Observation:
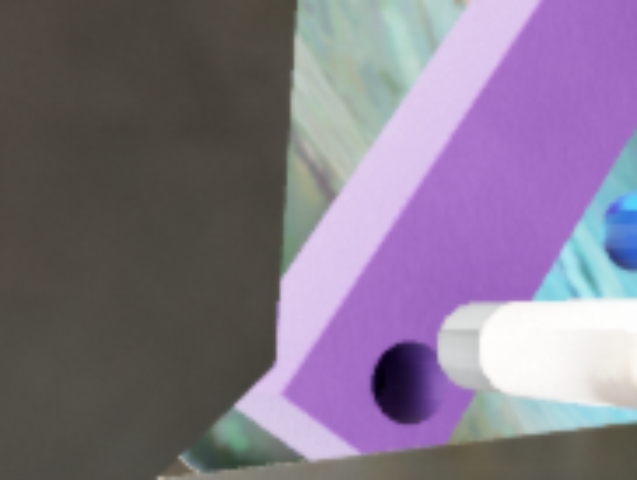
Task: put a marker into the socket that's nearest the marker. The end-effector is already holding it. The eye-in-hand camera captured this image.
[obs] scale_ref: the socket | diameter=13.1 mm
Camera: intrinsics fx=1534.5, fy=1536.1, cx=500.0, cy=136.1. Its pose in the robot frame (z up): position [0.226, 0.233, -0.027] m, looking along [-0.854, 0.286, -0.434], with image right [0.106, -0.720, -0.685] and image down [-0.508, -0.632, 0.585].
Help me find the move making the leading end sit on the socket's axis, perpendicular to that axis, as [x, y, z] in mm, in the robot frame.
[-4.0, -6.8, -0.3]

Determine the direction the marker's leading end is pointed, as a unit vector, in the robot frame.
[-0.86, 0.52, -0.02]

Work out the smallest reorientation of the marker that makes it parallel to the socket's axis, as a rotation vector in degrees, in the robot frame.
[0, 1, 1]

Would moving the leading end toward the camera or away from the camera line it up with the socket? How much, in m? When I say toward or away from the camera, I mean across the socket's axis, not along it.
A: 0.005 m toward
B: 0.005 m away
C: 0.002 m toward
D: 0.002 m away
B

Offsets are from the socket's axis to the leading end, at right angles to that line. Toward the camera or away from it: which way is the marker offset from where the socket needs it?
Toward

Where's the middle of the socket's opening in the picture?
(410, 382)

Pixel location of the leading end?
(470, 346)

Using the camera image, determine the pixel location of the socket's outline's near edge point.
(371, 381)

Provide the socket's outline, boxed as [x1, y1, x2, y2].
[371, 341, 447, 424]

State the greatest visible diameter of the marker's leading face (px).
83

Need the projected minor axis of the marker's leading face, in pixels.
74

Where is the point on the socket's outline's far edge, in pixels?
(447, 383)

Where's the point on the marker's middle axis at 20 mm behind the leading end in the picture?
(538, 349)

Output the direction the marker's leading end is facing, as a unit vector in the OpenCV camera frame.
[-0.45, 0.10, 0.89]

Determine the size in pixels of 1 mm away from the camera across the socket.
5.8

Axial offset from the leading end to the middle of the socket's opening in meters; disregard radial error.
0.032 m

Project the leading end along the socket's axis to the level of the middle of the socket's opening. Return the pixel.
(379, 345)
